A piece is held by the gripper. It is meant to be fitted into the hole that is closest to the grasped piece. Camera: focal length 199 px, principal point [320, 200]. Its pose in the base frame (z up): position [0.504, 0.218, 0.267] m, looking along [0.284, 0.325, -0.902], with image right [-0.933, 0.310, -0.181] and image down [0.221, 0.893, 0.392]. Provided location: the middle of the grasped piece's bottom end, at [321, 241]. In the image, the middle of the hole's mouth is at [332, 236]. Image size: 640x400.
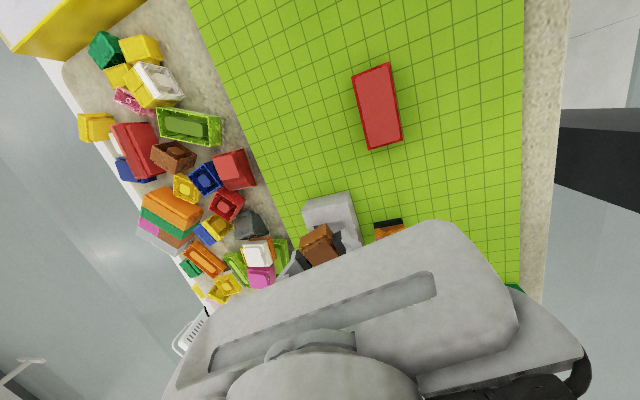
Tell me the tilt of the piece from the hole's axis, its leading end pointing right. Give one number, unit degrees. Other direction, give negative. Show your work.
Leading end at [321, 241]
20 mm back along its center line: [321, 253]
If it were straight, that would be at [317, 253]
The difference has a component of 4.0 px right
At about 1.06 px/mm, that's 4.0 / 1.06 = 3.8 mm
Its rear end leans asin(3.8 / 20) = 11° that way, so its leading end points left
=> -11
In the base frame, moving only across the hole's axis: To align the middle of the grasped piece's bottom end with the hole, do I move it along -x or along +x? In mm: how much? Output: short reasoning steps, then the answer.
Move right ≈ 9.8 mm, along [-0.87, 0.50, 0.00]
Move to the far side ≈ -0.1 mm, along [0.50, 0.87, 0.00]
x: 9.8 × -0.87 + -0.1 × 0.5 = -8.6 mm
=> 8.6 mm -x
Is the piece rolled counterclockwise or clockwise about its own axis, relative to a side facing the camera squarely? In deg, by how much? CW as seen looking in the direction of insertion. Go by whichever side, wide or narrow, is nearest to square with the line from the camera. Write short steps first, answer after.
Across its leading end, its midline runs from [308, 248] to [334, 233]
Square to the camera, that would run from [306, 241] to [336, 240]
So it's rolled about 33° counterclockwise
=> 33° counterclockwise
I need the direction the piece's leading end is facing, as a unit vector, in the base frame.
[0.18, -0.07, -0.98]
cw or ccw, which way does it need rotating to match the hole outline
cw
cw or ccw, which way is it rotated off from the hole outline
ccw
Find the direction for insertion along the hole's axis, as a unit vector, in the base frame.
[0.00, 0.00, -1.00]
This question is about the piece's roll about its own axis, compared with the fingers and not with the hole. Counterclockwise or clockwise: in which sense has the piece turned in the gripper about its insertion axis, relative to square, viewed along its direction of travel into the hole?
Counterclockwise
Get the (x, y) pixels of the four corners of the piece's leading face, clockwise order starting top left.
[299, 237], [325, 222], [342, 244], [317, 257]
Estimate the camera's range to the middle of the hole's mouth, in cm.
22.2 cm
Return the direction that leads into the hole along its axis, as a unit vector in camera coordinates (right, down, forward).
[0.18, -0.39, 0.90]
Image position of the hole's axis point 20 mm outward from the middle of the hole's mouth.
[329, 247]
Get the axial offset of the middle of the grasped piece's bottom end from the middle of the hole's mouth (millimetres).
13.5
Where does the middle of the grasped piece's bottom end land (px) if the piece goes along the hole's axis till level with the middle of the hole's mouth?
[323, 234]
